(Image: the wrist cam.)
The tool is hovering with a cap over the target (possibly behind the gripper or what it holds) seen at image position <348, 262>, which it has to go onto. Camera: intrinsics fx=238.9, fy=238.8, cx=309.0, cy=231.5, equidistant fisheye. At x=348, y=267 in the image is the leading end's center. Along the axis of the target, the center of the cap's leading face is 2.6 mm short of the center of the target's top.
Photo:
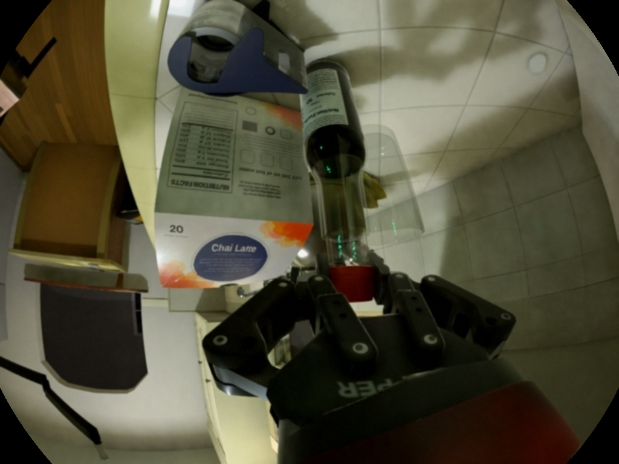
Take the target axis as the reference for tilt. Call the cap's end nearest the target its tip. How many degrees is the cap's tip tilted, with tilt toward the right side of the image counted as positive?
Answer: 4°

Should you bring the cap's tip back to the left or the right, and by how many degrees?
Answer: The left, 4°

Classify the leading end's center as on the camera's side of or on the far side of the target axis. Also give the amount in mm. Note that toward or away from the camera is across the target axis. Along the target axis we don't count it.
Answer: Can't tell exactly from this view: probably between 0 mm and 25 mm to the far side. A closer look or another angle would help.
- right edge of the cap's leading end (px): x=372, y=266
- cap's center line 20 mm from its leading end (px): x=349, y=297
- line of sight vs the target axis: 84°
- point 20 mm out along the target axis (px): x=351, y=294
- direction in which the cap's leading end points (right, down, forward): [0.00, -0.97, 0.23]
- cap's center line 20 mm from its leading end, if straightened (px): x=351, y=297
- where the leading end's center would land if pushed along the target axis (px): x=348, y=264
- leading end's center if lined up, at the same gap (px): x=349, y=266
